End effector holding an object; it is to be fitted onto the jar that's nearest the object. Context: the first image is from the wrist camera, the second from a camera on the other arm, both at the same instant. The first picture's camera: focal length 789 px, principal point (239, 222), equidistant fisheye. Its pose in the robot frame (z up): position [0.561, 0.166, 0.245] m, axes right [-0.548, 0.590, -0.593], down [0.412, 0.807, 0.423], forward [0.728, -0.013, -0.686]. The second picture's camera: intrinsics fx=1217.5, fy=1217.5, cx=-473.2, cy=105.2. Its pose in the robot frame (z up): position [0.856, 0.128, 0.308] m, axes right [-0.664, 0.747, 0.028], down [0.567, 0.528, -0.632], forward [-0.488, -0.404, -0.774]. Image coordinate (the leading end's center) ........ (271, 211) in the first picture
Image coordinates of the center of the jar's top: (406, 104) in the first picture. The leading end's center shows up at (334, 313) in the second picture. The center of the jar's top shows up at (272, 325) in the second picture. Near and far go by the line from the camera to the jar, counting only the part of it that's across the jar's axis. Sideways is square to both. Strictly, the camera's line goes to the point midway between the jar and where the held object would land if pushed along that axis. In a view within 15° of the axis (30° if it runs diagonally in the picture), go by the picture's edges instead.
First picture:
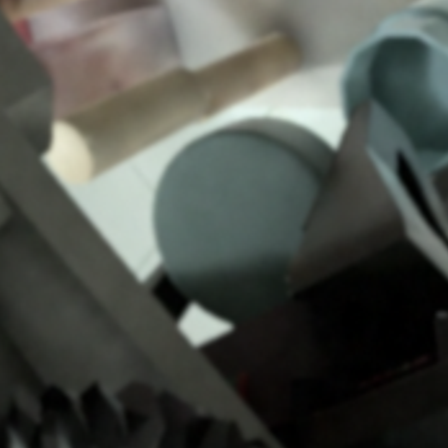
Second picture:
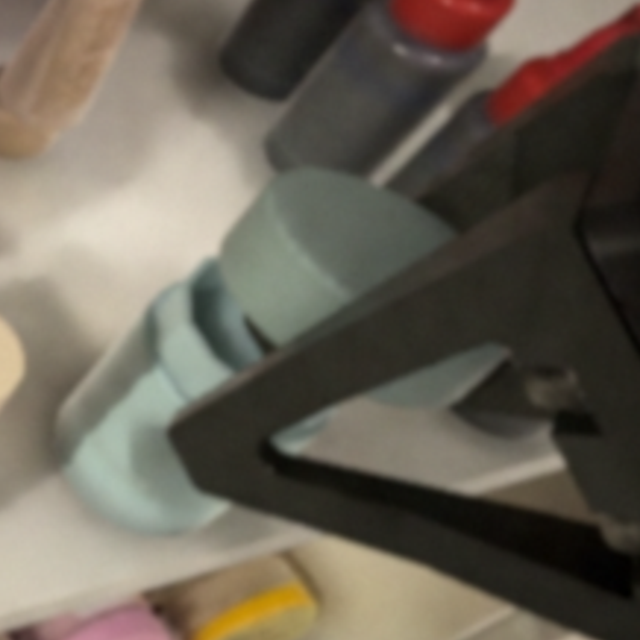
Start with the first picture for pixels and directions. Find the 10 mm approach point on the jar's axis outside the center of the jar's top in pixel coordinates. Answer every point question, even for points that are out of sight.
(386, 119)

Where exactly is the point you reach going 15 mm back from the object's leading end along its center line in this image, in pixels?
(243, 233)

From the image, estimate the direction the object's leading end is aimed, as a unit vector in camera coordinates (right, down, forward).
[0.41, -0.30, 0.86]

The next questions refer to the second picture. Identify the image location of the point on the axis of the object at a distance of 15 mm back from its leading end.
(390, 254)

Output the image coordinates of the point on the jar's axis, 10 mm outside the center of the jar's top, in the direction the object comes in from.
(297, 300)

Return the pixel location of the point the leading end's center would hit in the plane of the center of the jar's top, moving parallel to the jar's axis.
(239, 401)

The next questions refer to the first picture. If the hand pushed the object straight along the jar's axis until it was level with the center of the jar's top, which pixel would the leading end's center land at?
(350, 153)

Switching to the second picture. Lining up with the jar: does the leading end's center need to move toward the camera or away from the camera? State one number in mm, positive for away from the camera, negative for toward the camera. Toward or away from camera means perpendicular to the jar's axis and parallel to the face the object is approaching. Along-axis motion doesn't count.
20.8

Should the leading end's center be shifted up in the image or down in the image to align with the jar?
up

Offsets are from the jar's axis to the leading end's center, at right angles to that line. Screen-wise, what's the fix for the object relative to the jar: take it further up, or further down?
Take it further up on the screen.

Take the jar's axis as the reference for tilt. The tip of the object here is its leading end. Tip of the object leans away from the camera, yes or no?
No

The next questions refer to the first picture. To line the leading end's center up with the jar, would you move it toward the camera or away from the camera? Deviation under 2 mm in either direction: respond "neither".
toward

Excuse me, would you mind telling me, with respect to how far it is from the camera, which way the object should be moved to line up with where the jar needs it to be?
Nearer the camera
